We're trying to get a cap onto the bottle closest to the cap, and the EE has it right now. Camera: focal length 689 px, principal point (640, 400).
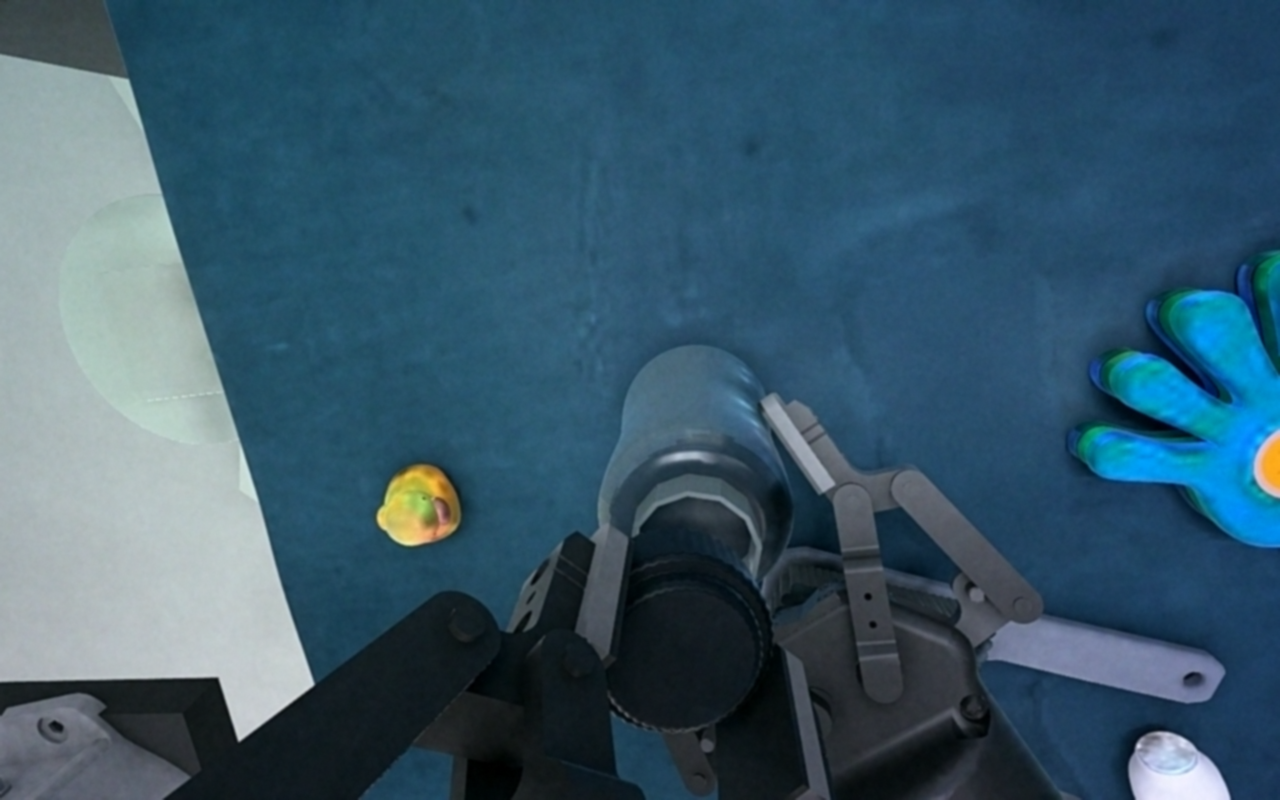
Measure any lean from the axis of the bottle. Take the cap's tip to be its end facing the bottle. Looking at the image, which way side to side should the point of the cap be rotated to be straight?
Right
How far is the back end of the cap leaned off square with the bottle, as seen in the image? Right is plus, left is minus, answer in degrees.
9°
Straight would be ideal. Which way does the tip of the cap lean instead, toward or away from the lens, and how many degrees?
Away from the lens, 6°
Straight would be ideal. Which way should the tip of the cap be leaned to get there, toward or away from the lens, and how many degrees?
Toward the lens, 6°
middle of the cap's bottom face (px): (669, 611)
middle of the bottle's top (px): (694, 552)
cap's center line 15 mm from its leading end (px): (677, 646)
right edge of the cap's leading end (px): (757, 611)
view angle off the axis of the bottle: 29°
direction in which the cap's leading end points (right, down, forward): [-0.08, -0.18, 0.98]
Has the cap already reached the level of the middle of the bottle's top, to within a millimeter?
no
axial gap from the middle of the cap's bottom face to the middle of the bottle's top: 28.6 mm
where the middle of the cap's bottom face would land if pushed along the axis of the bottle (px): (673, 549)
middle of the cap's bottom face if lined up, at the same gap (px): (692, 614)
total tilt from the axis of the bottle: 11°
